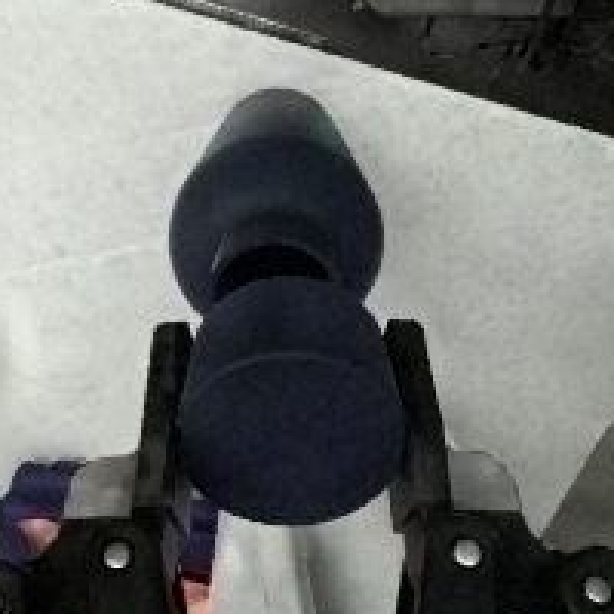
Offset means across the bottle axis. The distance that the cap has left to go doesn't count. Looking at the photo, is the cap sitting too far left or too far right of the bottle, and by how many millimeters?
Too far right, 3.4 mm
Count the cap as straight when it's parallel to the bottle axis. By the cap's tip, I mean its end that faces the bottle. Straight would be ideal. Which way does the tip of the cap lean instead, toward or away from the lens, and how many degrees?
Toward the lens, 5.3°
